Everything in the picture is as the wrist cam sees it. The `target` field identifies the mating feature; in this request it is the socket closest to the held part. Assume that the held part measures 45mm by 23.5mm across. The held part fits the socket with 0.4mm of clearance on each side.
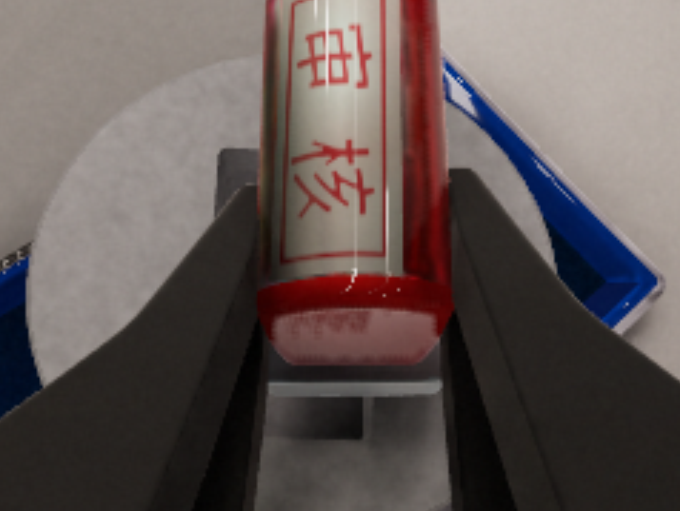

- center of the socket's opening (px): (291, 291)
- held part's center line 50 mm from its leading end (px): (353, 124)

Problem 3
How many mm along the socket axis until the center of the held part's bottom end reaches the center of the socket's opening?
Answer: Hard to tell from nearly end-on: about 0 to 12 mm. A side view would help.
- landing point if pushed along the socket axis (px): (350, 257)
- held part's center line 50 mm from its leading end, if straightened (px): (369, 142)

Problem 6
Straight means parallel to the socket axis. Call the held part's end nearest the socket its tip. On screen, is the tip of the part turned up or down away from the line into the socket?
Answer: down

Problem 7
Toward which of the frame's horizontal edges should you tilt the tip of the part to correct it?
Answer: Toward the top edge

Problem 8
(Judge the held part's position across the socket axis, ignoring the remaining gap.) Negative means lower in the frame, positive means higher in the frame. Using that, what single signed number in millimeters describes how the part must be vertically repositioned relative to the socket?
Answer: -5.6 mm

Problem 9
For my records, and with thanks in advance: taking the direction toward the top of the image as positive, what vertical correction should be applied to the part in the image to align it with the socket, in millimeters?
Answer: -5.6 mm

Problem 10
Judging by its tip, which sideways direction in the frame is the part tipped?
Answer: Right

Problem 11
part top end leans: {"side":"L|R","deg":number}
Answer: {"side":"L","deg":2}

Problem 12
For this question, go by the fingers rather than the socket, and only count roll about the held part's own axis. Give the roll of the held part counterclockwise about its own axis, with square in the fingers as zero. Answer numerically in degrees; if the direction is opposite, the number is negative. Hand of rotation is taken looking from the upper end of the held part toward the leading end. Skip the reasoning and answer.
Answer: 1
